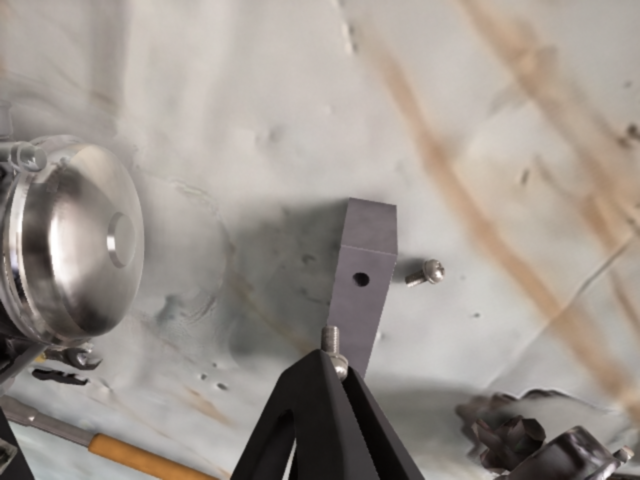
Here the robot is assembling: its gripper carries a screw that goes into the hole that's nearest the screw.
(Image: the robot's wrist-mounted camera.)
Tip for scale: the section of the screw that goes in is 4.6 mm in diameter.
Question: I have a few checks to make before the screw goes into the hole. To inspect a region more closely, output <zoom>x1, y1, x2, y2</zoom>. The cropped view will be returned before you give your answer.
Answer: <zoom>280, 240, 410, 370</zoom>
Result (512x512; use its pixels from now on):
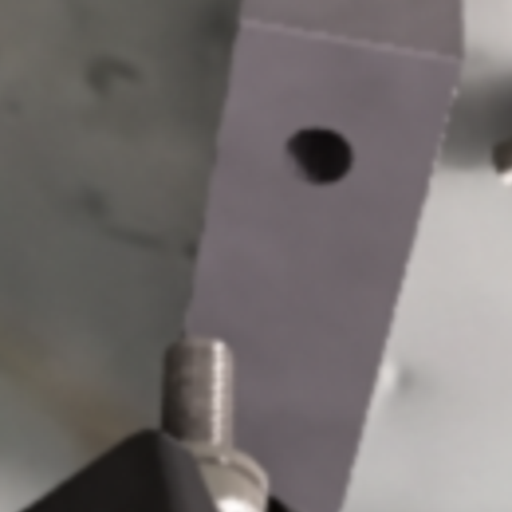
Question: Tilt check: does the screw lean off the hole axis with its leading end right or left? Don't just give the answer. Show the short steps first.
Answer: Leading end at (198, 354)
10 mm back along its center line: (195, 483)
If it were straight, that would be at (178, 468)
The difference has a component of 17.7 px right
At about 16.18 px/mm, that's 17.7 / 16.18 = 1.1 mm
Its tail end leans asin(1.1 / 10) = 6° that way, so its leading end points left
Final answer: left
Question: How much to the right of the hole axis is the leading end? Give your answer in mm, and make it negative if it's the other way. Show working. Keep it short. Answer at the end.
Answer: Leading end at (198, 354), hole at (317, 156)
Gap along the axis ≈ 20.5 mm
Pushed straight in, it lands at (230, 167)
Its miss has a component of 85.7 px left
Scale that way ≈ 13.09 px/mm
Offset = 85.7 / 13.09 = 6.5 mm
Final answer: -6.5
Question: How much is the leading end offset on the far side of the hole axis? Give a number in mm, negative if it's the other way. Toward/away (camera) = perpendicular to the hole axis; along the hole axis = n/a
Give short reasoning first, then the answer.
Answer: Leading end at (198, 354), hole at (317, 156)
Gap along the axis ≈ 20.5 mm
Pushed straight in, it lands at (230, 167)
Its miss has a component of 22.8 px to the far side
Scale that way ≈ 10.36 px/mm
Offset = 22.8 / 10.36 = 2.2 mm
Final answer: 2.2
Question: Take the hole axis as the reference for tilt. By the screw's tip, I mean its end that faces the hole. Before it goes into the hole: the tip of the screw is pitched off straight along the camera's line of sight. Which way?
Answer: Toward the lens
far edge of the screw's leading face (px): (195, 376)
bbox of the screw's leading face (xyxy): [163, 331, 233, 376]
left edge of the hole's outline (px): (282, 151)
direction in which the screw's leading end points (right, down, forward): [0.04, -0.63, 0.77]
